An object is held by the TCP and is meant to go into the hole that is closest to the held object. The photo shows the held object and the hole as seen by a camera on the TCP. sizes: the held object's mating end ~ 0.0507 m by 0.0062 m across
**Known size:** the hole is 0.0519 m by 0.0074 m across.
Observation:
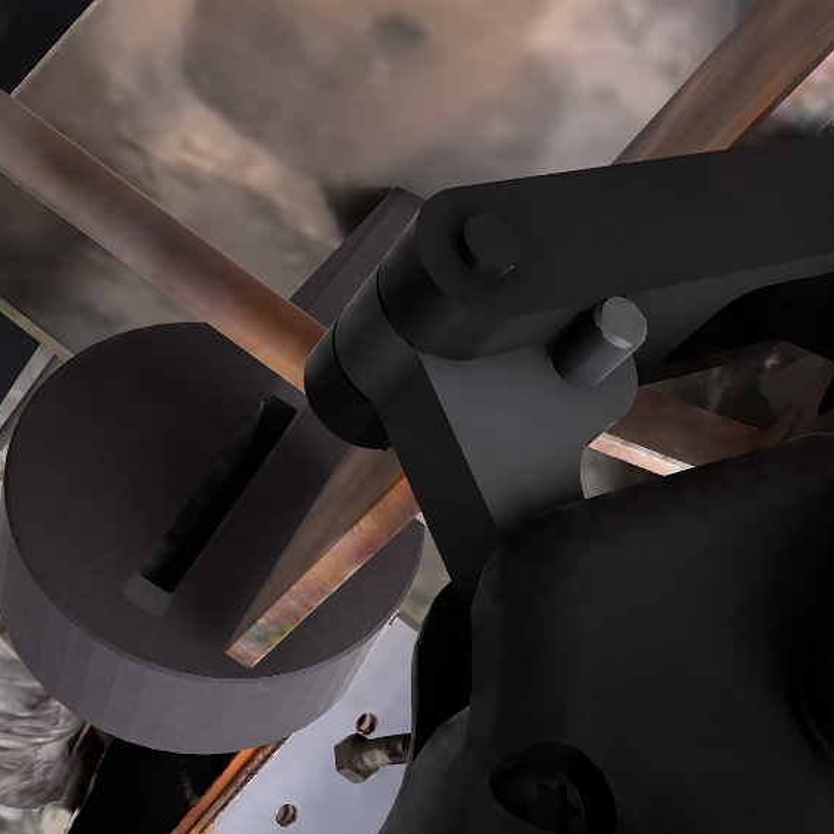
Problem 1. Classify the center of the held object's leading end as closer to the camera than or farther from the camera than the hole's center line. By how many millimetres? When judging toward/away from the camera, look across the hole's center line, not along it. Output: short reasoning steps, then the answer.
Leading end at (296, 560), hole at (222, 487)
Gap along the axis ≈ 5.7 mm
Pushed straight in, it lands at (289, 575)
Its miss has a component of 58.1 px closer to the camera
Scale that way ≈ 4.37 px/mm
Offset = 58.1 / 4.37 = 13.3 mm
Final answer: 13.3 mm closer
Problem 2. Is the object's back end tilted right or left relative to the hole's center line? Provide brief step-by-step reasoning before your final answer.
Leading end at (296, 560)
50 mm back along its center line: (415, 434)
If it were straight, that would be at (364, 408)
The difference has a component of 57.0 px right
At about 6.19 px/mm, that's 57.0 / 6.19 = 9.2 mm
Its back end leans asin(9.2 / 50) = 11° that way, so its leading end points left
Final answer: right
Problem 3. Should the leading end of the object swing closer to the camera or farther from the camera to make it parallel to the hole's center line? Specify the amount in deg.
1° closer
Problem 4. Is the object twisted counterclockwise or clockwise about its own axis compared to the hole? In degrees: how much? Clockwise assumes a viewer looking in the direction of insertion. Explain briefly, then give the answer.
Across its leading end, its midline runs from (282, 551) to (309, 570)
Matched to the hole, that would run from (283, 551) to (309, 570)
So it's rolled about 1° counterclockwise
Final answer: 1° counterclockwise
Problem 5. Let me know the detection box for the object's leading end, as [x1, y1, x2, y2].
[219, 460, 364, 673]
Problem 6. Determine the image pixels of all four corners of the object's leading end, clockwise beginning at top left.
(339, 460), (364, 478), (247, 673), (219, 653)
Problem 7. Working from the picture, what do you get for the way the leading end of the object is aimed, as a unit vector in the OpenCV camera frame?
[-0.43, 0.48, 0.76]
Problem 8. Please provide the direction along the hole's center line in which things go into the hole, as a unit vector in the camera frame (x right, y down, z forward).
[-0.27, 0.56, 0.78]
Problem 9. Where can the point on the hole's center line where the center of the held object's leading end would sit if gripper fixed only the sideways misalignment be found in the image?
(228, 471)
